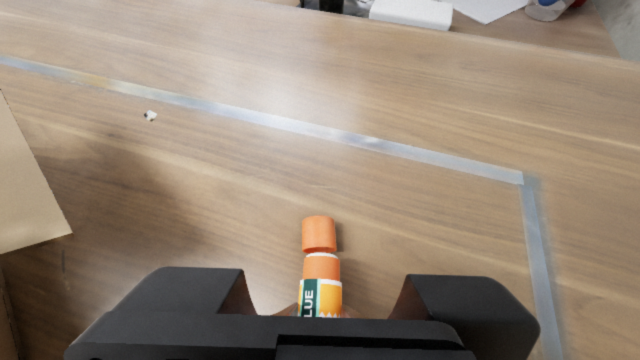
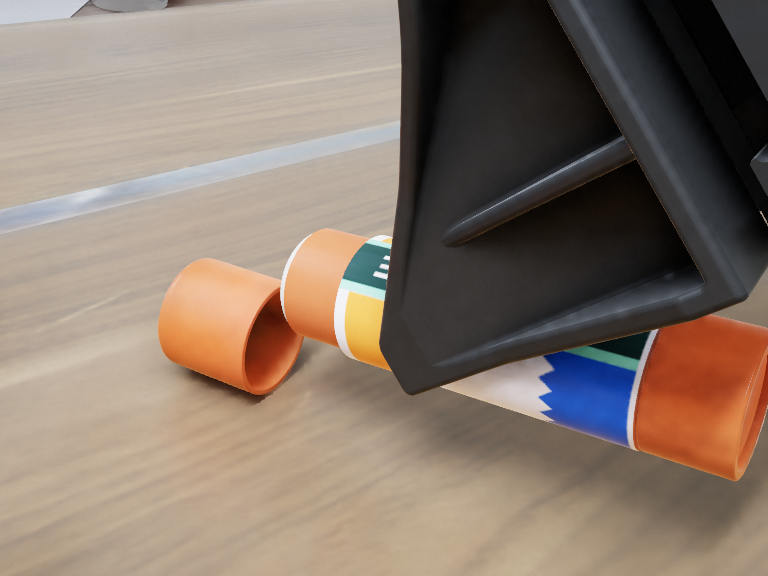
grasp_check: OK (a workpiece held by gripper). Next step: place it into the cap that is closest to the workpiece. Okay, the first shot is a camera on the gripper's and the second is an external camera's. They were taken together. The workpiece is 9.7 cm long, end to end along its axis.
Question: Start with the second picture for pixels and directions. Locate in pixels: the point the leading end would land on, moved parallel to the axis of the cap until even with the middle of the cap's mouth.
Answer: [281, 271]
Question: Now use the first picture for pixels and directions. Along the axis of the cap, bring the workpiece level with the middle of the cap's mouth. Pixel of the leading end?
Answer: [321, 245]
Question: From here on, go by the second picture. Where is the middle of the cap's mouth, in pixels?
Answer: [276, 339]
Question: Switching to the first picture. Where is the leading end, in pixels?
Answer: [321, 256]
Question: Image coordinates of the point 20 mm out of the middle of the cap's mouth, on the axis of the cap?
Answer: [320, 278]
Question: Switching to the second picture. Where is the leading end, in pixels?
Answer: [309, 280]
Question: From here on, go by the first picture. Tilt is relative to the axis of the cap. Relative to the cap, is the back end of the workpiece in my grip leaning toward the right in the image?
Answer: No
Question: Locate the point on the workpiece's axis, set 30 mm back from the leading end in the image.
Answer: [319, 305]
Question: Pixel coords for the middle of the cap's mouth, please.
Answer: [319, 250]
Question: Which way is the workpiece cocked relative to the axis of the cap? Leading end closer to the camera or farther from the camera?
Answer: Farther
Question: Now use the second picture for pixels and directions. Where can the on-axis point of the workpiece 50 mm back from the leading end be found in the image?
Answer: [510, 336]
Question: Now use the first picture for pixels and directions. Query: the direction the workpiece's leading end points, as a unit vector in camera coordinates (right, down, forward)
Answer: [0.05, -0.83, 0.55]
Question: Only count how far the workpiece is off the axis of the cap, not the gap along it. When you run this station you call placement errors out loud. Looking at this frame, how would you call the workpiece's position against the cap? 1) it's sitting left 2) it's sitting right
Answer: 2
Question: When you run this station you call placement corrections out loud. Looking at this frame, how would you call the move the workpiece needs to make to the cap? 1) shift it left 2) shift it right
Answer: 1
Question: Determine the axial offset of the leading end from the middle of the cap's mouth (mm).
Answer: 8 mm
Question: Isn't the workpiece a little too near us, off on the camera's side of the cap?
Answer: Yes
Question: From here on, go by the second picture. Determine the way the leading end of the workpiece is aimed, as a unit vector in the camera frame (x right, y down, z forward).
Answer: [-0.84, -0.23, 0.50]
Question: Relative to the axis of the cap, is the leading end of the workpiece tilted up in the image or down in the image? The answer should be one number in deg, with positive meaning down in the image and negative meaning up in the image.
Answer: 1.4
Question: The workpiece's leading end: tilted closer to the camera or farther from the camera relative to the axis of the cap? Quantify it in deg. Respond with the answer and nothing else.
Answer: Farther, 6.6°
